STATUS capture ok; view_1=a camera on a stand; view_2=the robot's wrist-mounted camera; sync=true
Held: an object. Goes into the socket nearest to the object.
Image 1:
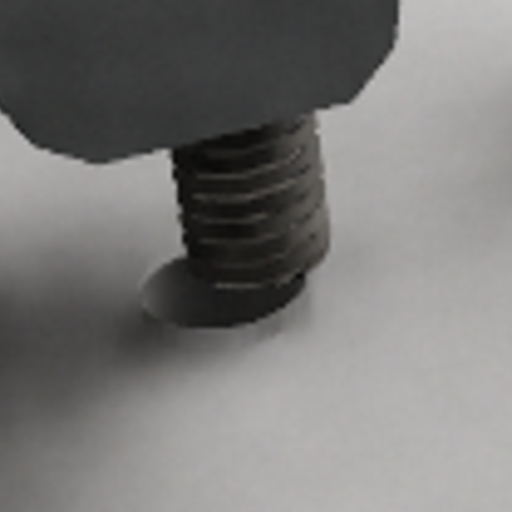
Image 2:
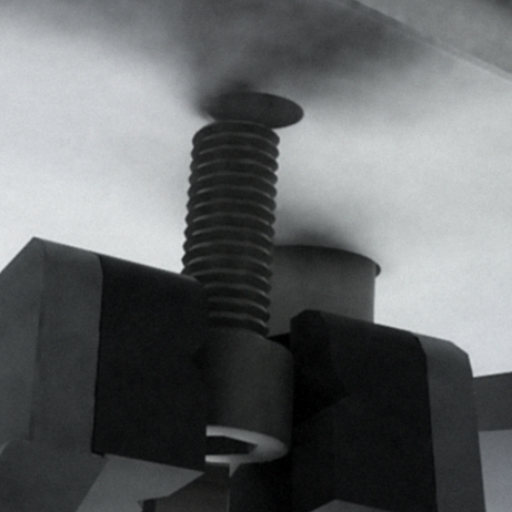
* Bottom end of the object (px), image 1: (259,255)
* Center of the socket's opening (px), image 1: (222,284)
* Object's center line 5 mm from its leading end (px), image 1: (248,173)
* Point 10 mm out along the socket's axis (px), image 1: (210,117)
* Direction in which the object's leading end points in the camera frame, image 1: [0.08, 0.95, 0.31]
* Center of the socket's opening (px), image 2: (254,112)
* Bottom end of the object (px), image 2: (236,136)
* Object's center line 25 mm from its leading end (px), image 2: (216,404)
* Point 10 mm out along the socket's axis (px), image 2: (247,215)
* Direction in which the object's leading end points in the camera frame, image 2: [0.09, -0.86, 0.50]
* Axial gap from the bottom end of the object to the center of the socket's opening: 1.9 mm
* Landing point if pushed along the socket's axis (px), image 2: (237,117)
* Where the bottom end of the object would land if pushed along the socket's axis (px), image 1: (261,287)
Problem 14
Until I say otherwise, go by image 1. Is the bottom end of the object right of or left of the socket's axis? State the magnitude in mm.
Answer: Right, 2.1 mm
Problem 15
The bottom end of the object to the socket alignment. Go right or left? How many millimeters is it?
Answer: Left, 2.1 mm
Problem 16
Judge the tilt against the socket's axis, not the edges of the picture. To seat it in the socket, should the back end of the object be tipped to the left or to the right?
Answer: right
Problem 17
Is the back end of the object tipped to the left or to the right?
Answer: left
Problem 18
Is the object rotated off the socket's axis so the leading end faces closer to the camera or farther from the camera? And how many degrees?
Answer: Farther, 1°
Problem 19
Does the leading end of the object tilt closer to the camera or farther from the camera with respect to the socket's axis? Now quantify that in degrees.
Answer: Farther, 1°
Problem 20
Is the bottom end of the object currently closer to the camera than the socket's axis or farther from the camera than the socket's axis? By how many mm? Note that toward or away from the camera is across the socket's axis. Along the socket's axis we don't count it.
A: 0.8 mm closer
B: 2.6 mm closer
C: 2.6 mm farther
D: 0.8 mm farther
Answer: A
